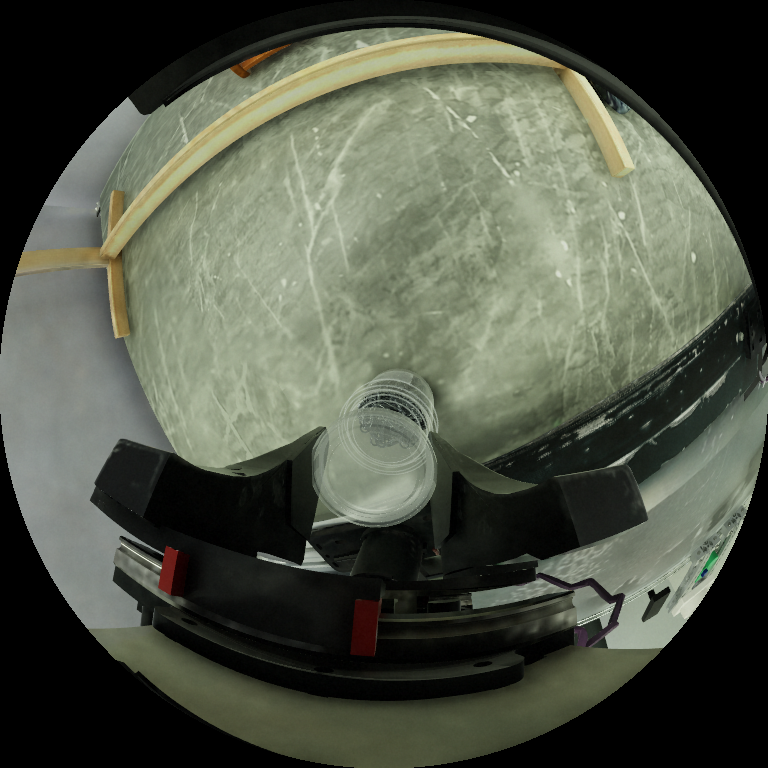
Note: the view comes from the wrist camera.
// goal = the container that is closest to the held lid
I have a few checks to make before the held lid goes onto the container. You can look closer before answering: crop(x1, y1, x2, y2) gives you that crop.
crop(290, 350, 480, 540)
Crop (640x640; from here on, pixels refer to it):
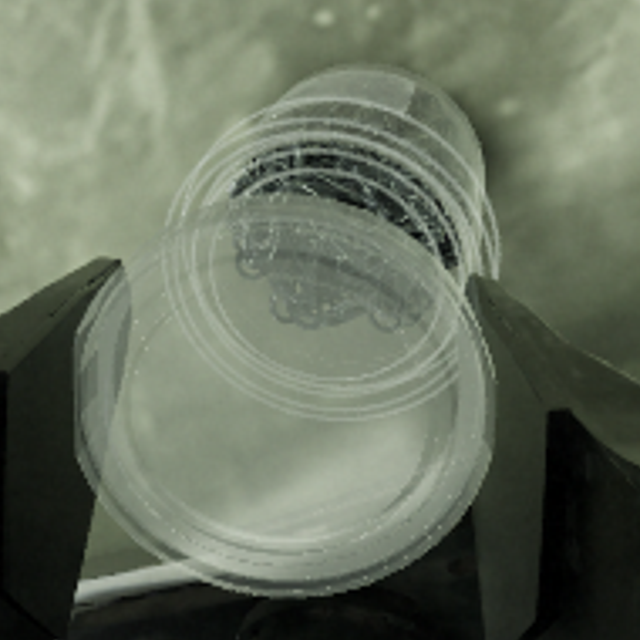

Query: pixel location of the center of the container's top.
(323, 283)

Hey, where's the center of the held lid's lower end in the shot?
(284, 389)

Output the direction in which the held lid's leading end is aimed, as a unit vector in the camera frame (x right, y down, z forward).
[0.04, -0.11, 0.99]

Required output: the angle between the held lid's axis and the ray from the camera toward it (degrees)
24.1°

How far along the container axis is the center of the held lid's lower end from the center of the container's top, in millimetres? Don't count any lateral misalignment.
28.9 mm

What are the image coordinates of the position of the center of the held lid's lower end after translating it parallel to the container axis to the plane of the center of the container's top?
(322, 297)

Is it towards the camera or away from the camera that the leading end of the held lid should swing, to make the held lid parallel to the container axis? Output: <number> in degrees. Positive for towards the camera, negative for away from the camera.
13.3

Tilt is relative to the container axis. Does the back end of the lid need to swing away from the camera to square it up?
Yes

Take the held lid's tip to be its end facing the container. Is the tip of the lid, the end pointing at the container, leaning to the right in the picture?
No

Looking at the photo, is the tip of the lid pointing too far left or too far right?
It's pointing too far left.

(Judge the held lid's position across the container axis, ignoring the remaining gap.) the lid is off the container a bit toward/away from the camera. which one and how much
away, 2.7 mm

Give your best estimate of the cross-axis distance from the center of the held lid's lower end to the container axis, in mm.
2.8 mm
